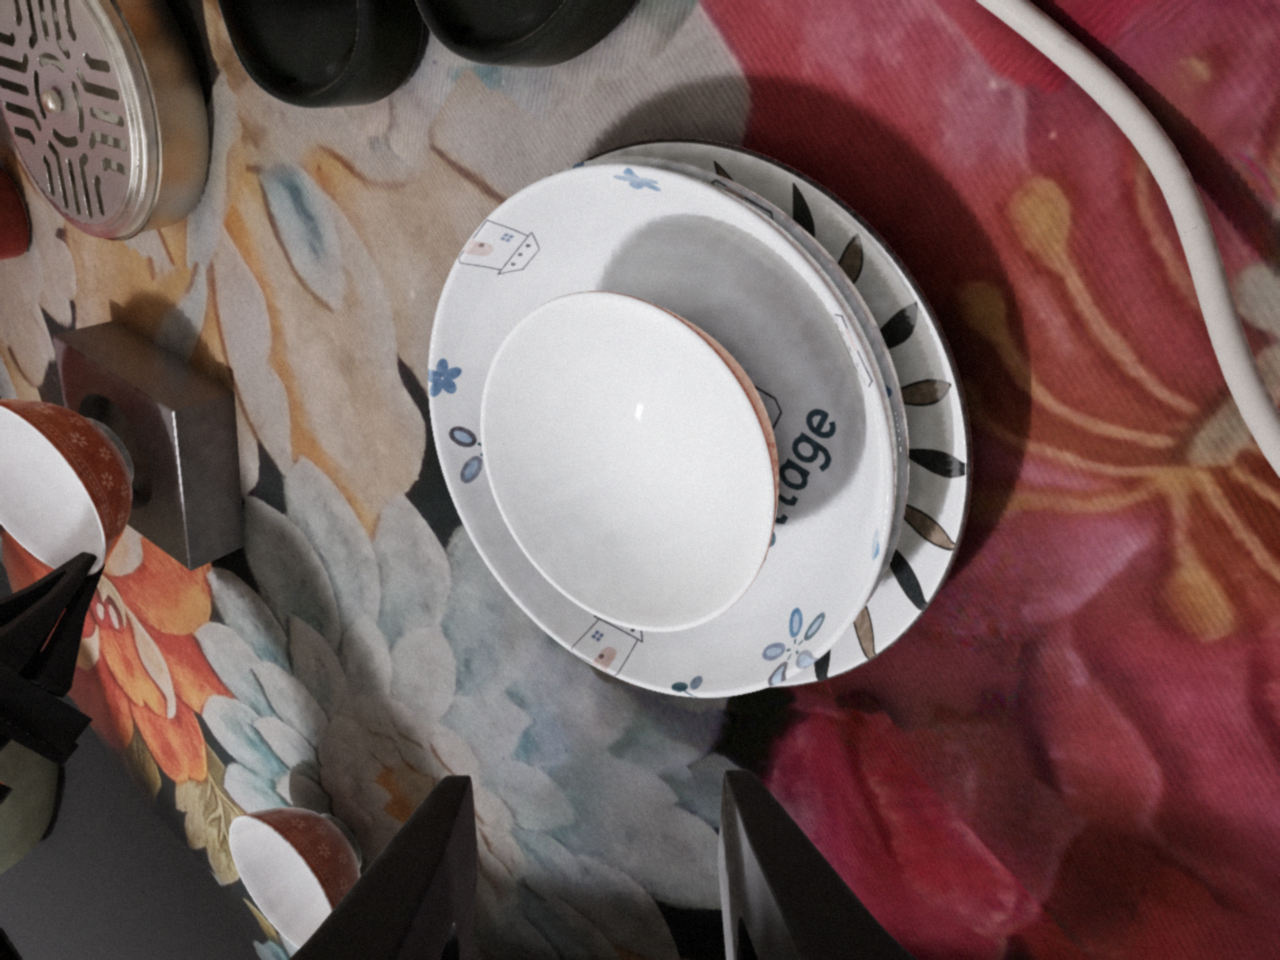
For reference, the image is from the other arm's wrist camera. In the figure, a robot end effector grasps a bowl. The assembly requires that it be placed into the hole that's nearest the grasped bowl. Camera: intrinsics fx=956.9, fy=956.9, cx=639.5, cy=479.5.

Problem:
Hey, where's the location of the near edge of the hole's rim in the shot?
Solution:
(141, 443)
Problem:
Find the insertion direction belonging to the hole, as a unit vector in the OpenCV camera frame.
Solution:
[0.56, -0.35, 0.75]
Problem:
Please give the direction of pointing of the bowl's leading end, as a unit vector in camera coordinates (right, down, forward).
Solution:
[0.44, -0.48, 0.76]
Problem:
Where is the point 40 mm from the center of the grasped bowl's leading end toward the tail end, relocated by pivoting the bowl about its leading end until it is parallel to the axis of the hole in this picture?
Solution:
(35, 476)
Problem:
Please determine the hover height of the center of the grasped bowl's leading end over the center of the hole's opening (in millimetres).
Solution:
6.4 mm
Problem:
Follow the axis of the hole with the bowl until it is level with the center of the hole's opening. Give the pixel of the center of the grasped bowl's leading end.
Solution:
(115, 448)
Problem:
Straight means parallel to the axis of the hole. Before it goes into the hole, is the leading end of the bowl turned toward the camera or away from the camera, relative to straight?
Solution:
away
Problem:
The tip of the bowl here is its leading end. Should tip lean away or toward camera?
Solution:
toward
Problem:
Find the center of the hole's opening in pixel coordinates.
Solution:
(114, 452)
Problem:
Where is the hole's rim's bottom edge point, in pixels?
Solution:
(140, 509)
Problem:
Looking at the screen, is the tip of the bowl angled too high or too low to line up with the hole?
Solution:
Too high
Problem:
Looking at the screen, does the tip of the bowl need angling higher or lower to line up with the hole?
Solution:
Lower
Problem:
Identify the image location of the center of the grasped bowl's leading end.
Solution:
(105, 452)
